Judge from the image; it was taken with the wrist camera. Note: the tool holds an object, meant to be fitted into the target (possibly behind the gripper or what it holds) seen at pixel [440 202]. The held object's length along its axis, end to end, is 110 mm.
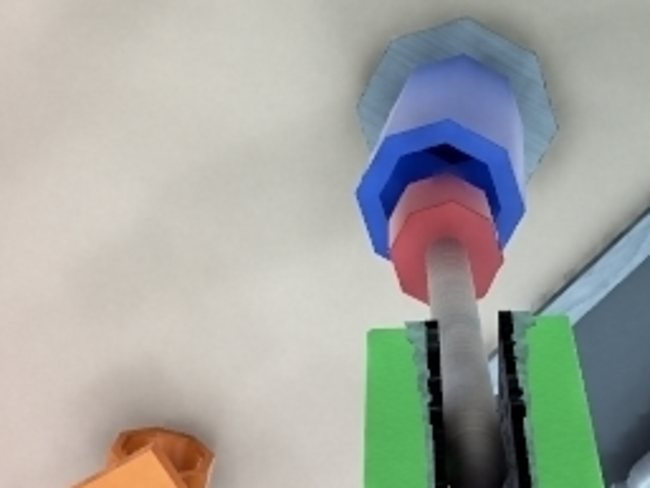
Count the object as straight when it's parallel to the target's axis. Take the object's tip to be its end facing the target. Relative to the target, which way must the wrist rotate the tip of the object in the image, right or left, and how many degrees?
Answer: Right, 5 degrees
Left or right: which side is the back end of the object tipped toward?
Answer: Right
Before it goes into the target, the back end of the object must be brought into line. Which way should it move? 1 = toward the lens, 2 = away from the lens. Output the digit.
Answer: 2
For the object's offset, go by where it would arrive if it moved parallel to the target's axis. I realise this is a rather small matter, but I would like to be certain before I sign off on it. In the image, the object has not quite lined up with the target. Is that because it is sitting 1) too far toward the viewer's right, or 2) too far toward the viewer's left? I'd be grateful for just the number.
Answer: 1
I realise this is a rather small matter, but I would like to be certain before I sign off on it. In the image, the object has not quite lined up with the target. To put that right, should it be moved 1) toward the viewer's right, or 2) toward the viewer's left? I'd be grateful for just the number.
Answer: 2
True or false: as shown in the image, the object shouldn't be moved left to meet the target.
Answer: False
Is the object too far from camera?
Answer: Yes
